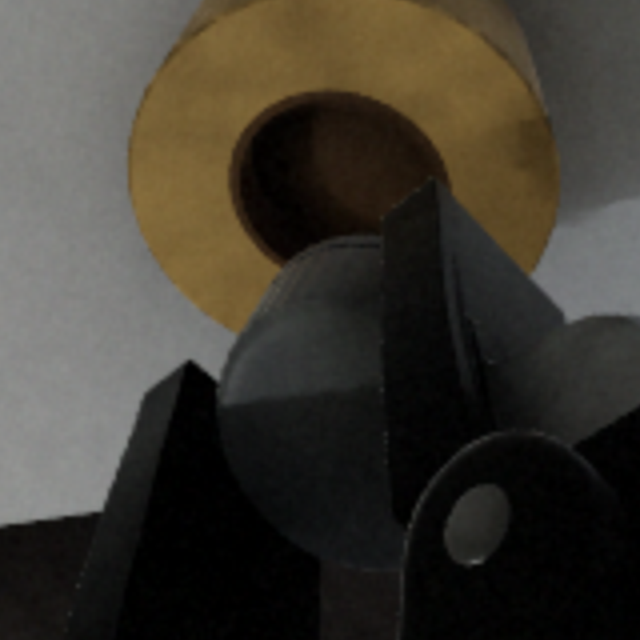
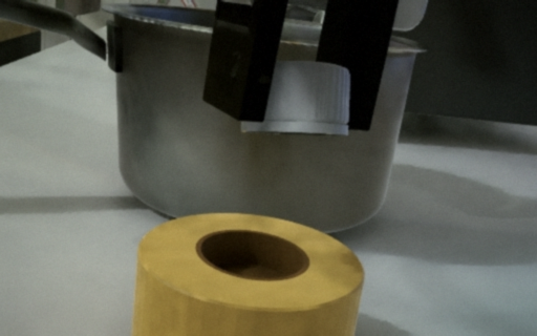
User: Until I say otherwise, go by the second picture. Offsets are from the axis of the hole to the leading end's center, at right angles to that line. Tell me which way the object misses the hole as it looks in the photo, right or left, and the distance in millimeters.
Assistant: Right, 7 millimeters
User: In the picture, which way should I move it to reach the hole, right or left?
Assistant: left
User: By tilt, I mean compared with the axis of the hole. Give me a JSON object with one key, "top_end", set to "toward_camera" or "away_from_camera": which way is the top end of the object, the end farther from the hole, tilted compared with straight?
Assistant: {"top_end": "away_from_camera"}
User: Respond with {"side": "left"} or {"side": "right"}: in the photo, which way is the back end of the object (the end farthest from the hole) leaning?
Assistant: {"side": "left"}
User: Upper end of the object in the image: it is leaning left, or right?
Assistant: left
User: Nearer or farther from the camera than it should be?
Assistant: nearer
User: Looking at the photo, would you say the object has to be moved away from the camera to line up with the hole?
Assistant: Yes
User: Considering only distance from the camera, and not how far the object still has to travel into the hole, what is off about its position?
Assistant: It is too close to the camera
